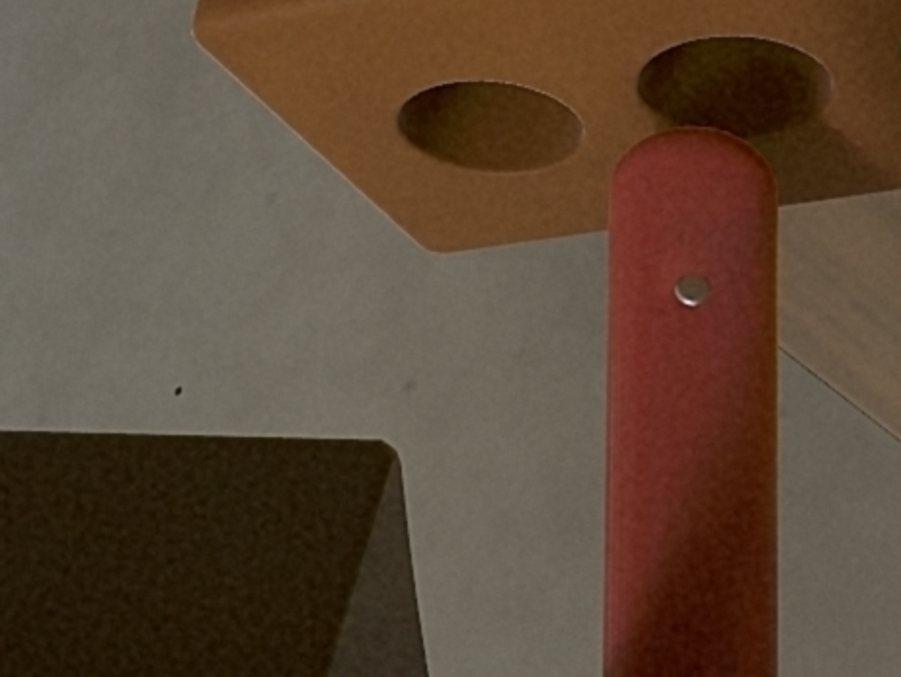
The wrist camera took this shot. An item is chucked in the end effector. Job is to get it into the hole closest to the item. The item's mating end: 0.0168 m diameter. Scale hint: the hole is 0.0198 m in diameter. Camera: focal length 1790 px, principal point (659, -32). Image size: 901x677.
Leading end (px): (693, 140)
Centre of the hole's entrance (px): (735, 89)
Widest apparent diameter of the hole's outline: 194 px
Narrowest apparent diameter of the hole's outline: 100 px
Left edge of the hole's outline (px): (637, 87)
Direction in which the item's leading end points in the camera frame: [0.02, -0.86, 0.52]
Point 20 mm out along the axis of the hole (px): (733, 267)
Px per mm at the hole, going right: 9.7
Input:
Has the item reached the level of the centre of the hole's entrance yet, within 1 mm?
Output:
No
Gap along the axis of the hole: 6.0 mm
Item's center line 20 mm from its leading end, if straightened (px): (689, 325)
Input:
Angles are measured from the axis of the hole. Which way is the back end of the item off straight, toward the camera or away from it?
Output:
Away from the camera, by 4°.
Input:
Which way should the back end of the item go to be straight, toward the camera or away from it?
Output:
Toward the camera, by 4°.
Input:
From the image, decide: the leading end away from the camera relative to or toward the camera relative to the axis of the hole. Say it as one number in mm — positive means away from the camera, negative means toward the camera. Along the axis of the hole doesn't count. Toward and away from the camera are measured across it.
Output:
0.1
